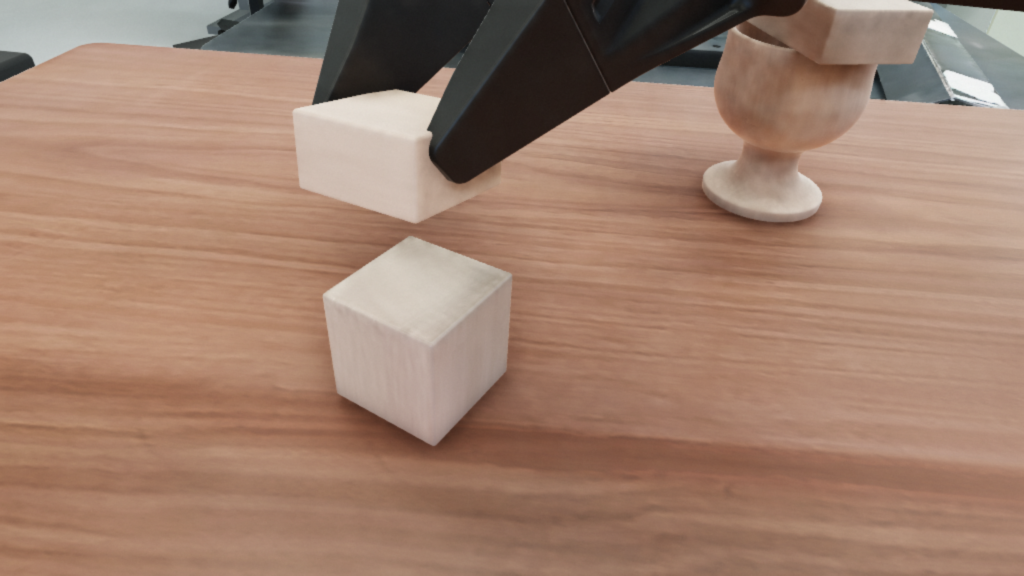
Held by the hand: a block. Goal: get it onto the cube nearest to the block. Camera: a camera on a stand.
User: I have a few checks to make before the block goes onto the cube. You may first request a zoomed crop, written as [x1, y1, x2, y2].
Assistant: [210, 100, 560, 450]
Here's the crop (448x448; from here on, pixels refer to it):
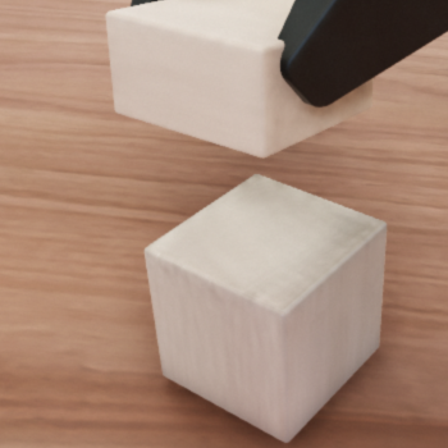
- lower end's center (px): (247, 111)
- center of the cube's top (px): (269, 233)
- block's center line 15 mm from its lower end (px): (246, 15)
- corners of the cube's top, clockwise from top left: (140, 246), (257, 169), (390, 221), (283, 314)
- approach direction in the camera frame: [-0.04, 0.81, 0.59]
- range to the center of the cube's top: 14.3 cm
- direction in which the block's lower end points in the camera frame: [-0.06, 0.88, 0.46]
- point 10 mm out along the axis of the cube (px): (266, 182)
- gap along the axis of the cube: 19.3 mm
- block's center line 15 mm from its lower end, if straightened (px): (241, 19)
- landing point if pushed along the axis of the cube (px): (253, 213)
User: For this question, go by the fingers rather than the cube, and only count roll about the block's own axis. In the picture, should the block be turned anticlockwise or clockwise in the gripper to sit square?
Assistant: clockwise
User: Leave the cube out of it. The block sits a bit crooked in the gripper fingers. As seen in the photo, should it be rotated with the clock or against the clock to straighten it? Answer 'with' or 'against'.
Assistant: with
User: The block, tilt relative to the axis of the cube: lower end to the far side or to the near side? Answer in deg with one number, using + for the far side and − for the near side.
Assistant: -8
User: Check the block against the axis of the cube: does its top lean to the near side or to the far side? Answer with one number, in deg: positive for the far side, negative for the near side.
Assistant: 8
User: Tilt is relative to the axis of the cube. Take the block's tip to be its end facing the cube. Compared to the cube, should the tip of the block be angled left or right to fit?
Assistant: Right.
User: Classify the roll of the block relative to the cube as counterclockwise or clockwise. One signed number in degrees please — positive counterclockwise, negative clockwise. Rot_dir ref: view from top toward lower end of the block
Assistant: 1
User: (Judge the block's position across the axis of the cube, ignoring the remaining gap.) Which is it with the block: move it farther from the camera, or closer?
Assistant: Move it closer to the camera, 6.2 mm.
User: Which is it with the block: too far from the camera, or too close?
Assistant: Too far from the camera, 6.2 mm.
